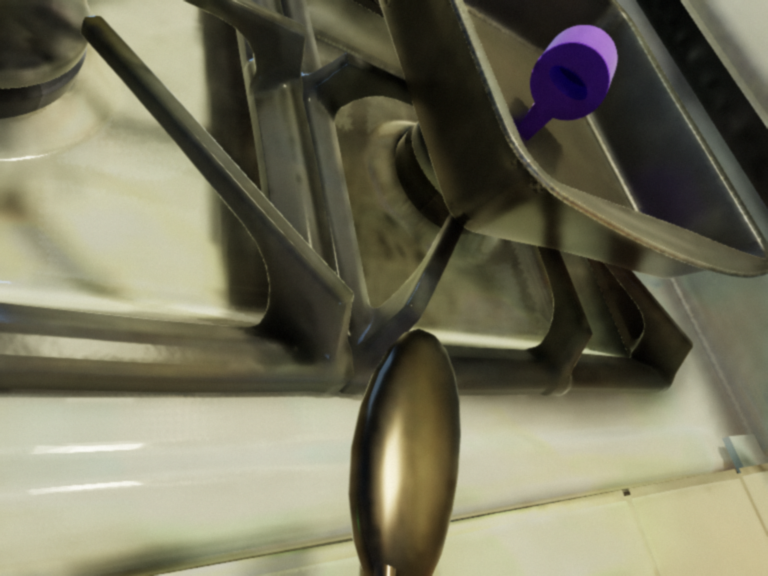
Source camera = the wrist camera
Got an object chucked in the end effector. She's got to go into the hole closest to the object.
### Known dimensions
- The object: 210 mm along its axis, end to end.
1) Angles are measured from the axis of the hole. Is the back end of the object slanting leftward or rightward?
It slants rightward.
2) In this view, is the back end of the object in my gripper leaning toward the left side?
No
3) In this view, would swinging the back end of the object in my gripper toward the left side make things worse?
No
